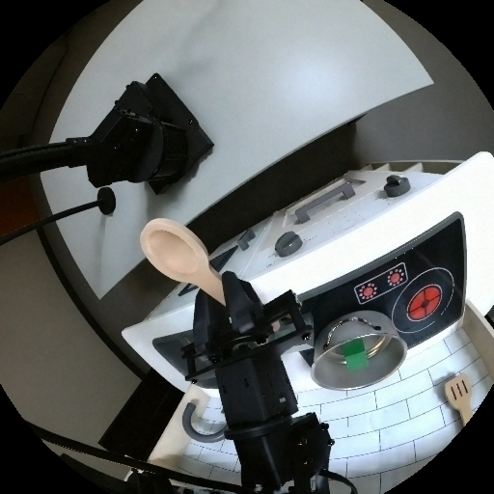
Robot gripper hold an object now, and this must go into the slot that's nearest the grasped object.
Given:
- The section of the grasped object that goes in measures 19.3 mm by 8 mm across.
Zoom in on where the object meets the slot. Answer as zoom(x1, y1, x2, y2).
zoom(250, 270, 350, 370)
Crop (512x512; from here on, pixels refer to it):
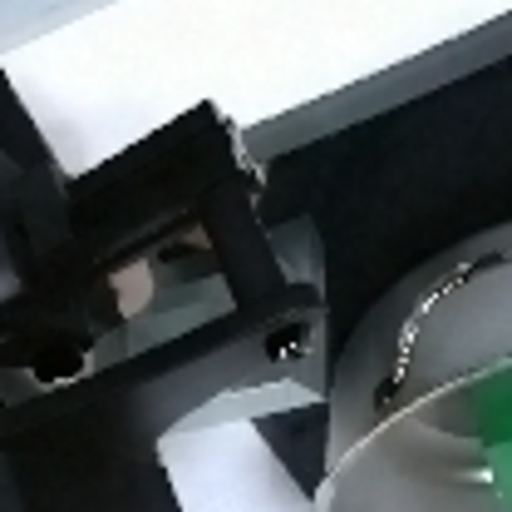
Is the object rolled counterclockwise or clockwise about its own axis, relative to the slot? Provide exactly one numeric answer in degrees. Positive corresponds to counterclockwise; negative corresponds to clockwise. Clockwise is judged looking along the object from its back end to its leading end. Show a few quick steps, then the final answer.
Across its leading end, its midline runs from (104, 313) to (147, 288)
Matched to the slot, that would run from (103, 307) to (148, 295)
So it's rolled about 17° counterclockwise
Answer: 17
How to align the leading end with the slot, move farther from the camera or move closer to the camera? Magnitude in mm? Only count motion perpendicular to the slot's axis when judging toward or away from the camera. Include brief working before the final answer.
Leading end at (125, 301), slot at (170, 331)
Gap along the axis ≈ 13.0 mm
Pushed straight in, it lands at (156, 319)
Its miss has a component of 18.3 px farther from the camera
Scale that way ≈ 3.95 px/mm
Offset = 18.3 / 3.95 = 4.6 mm
Answer: 4.6 mm closer
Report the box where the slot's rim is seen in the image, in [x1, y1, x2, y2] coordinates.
[126, 298, 216, 362]
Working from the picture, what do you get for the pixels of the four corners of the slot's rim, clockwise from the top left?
(126, 321), (213, 298), (216, 340), (127, 362)
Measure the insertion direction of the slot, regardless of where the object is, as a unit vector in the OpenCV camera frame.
[0.60, 0.59, 0.54]
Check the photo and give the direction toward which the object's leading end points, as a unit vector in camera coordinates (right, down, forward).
[0.60, 0.63, 0.49]
